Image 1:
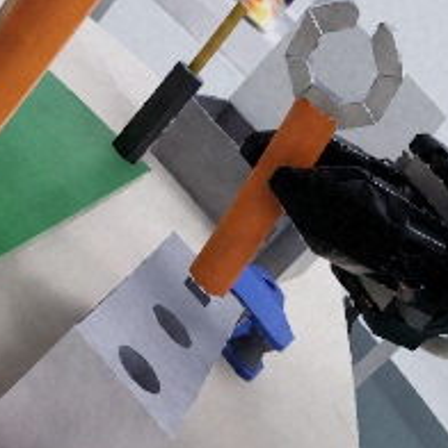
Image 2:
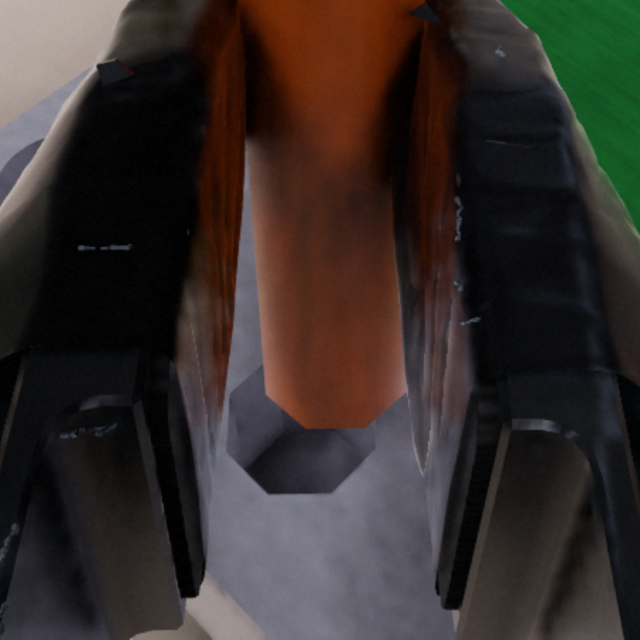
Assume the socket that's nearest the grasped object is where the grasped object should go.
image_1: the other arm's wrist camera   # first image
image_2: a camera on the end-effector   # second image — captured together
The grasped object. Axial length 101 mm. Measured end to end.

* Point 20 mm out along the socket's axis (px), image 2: (295, 351)
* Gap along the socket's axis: 18.2 mm
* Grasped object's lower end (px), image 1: (208, 280)
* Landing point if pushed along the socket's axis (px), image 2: (338, 432)

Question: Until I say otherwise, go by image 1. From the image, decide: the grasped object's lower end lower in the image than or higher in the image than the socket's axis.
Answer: Higher

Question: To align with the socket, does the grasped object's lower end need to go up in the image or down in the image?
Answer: Down
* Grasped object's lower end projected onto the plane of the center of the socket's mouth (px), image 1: (171, 318)

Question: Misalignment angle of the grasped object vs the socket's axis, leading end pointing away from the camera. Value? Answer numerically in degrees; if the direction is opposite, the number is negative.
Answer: 10

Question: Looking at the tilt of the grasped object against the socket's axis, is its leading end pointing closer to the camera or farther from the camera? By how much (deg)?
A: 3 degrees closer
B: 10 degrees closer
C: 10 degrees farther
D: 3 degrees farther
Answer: C
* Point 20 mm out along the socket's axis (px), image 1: (213, 284)

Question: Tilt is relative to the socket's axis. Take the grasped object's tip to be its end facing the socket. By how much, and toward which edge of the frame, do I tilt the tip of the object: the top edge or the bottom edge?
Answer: 9° toward the top edge
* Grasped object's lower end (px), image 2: (336, 371)
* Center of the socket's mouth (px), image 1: (172, 325)
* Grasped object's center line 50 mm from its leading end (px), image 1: (289, 157)
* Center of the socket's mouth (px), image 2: (301, 421)
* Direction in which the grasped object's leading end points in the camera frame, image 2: [-0.05, 0.76, 0.65]

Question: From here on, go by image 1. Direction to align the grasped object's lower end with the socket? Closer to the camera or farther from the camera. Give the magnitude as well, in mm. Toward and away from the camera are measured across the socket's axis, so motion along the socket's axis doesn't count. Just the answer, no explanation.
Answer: Closer, 4.1 mm

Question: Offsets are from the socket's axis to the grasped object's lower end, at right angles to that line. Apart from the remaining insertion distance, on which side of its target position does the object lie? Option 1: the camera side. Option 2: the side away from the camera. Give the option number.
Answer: 2
